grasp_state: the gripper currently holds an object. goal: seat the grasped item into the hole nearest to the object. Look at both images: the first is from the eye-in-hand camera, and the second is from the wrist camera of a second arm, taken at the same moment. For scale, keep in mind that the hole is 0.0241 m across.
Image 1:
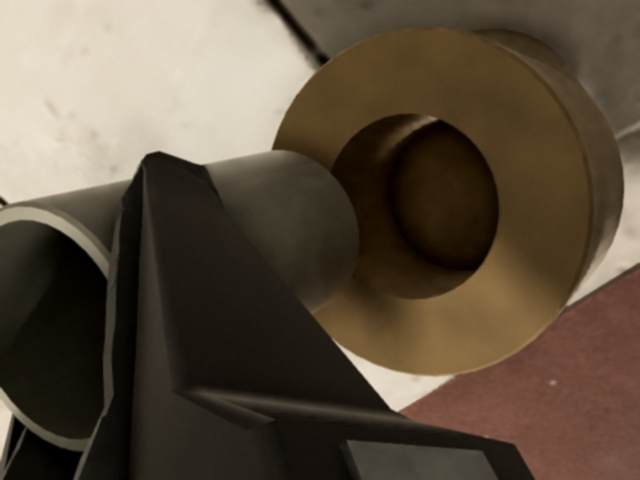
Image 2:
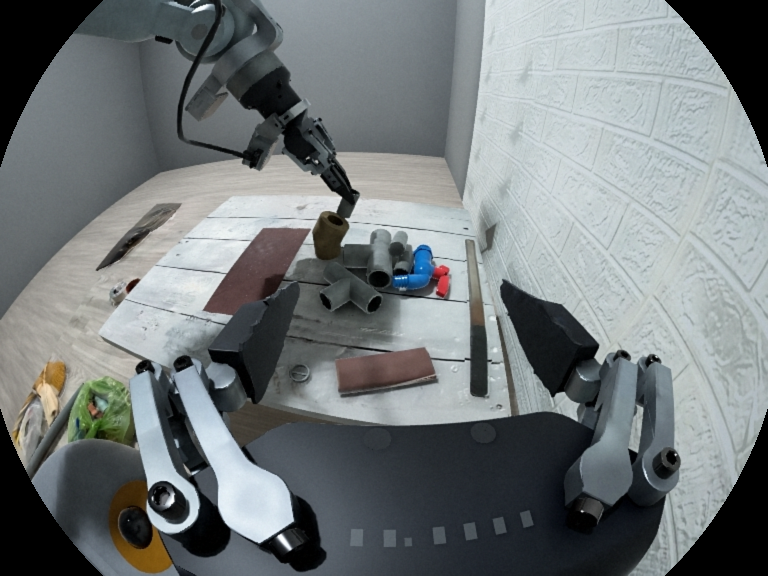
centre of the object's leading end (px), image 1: x=285, y=232
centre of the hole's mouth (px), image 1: x=405, y=208
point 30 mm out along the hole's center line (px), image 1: x=274, y=239
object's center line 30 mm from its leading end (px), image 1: x=117, y=302
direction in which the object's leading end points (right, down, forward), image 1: [0.47, -0.22, 0.85]
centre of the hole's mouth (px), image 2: x=335, y=220
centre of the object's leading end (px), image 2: x=343, y=214
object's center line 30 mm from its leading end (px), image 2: x=351, y=196
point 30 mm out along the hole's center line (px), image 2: x=344, y=203
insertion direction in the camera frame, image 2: [-0.51, 0.66, 0.55]
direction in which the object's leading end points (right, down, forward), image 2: [-0.43, 0.71, 0.56]
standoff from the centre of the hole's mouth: 8 mm
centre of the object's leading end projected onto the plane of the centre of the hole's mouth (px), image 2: x=340, y=218
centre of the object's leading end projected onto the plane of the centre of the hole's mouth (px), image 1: x=315, y=225
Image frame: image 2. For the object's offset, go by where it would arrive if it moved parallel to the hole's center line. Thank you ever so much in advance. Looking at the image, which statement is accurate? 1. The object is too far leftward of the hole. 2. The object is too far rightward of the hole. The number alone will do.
2
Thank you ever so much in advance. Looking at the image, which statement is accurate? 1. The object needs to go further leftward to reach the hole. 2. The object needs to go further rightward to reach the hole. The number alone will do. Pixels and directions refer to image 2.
1
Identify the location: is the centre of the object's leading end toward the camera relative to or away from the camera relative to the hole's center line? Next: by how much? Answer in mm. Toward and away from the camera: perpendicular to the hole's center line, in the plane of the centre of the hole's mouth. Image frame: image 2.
away, 13 mm
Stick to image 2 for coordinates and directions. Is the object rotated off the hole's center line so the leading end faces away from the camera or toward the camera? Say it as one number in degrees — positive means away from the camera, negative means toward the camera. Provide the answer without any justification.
-1
